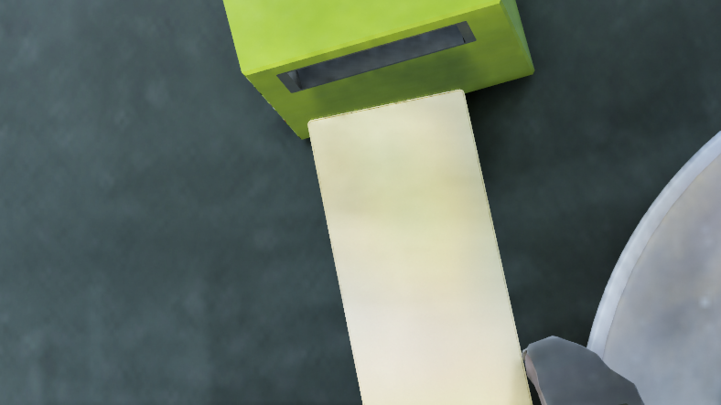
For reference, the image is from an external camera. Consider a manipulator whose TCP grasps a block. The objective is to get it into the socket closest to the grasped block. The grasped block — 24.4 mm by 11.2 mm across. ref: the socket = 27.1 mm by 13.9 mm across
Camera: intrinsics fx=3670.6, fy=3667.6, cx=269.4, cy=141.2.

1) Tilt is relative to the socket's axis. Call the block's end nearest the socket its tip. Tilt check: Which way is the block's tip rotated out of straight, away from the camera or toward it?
The tip is rotated 13° away from the camera.
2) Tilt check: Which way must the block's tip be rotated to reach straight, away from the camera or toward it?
The tip must be rotated 13° toward the camera.
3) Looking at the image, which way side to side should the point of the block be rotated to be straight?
Left
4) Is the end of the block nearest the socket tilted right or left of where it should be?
right
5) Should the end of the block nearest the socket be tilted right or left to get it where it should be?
left
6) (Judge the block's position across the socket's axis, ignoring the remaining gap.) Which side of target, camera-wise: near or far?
Near.
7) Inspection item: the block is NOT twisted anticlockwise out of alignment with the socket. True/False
True
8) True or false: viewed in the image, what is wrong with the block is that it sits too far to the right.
False
